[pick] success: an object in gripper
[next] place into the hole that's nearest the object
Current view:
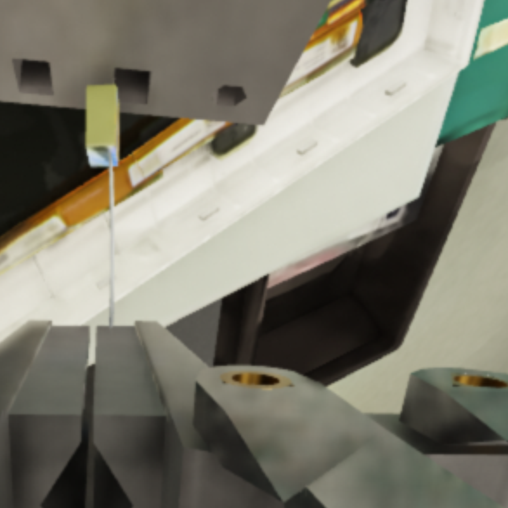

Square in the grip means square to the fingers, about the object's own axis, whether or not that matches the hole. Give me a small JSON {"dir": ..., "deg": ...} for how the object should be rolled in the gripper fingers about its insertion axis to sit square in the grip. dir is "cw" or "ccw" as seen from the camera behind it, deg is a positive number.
{"dir": "cw", "deg": 6}
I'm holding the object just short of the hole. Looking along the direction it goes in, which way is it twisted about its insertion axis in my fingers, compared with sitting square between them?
Counterclockwise
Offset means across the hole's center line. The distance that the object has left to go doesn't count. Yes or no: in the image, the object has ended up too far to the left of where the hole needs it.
Yes
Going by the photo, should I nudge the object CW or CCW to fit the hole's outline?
Nudge it 6° CW.
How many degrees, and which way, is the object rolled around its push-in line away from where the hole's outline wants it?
6° counterclockwise.
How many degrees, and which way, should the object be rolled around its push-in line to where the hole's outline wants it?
6° clockwise.
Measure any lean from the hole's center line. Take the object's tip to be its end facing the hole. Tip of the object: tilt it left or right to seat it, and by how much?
Right by 4°
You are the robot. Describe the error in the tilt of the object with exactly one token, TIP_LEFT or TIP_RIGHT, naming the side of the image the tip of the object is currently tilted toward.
TIP_LEFT
